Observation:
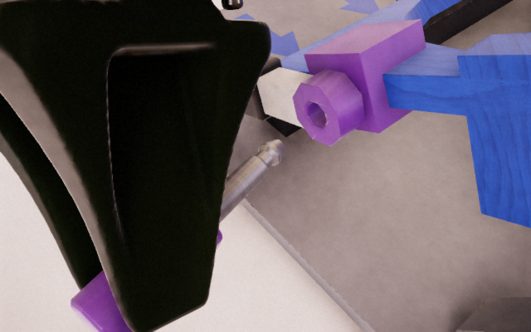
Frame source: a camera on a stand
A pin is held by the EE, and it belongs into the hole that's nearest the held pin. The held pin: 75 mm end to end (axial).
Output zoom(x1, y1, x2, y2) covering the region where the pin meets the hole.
zoom(170, 50, 330, 210)
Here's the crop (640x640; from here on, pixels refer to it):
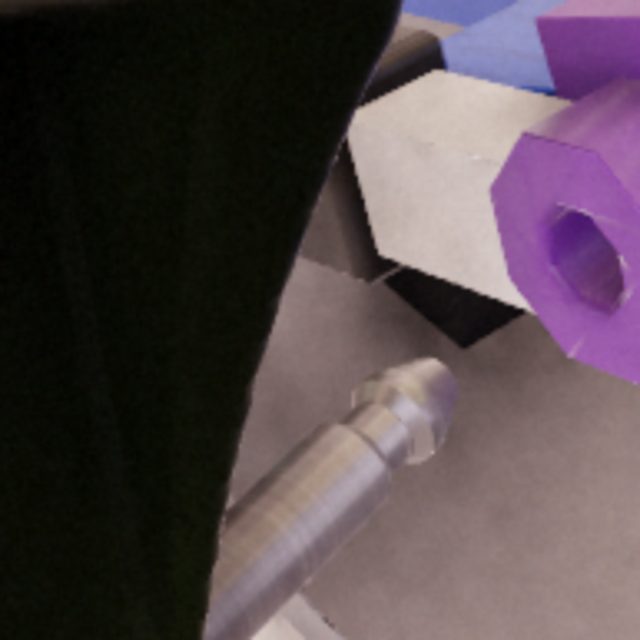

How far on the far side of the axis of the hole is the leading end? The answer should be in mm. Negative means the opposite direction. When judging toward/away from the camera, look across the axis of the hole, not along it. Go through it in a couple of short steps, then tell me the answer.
Leading end at (438, 376), hole at (581, 260)
Gap along the axis ≈ 17.0 mm
Pushed straight in, it lands at (589, 279)
Its miss has a component of 3.4 px further from the camera
Scale that way ≈ 6.47 px/mm
Offset = 3.4 / 6.47 = 0.5 mm
Final answer: 0.5

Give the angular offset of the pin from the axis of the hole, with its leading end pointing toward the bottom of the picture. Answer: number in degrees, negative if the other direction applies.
-10

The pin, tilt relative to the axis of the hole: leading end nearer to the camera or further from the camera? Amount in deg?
further, 9°
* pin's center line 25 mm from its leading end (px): (239, 573)
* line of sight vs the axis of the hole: 57°
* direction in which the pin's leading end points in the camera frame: [0.60, -0.60, 0.53]
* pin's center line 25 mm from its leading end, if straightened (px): (188, 538)
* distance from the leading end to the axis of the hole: 1.8 mm
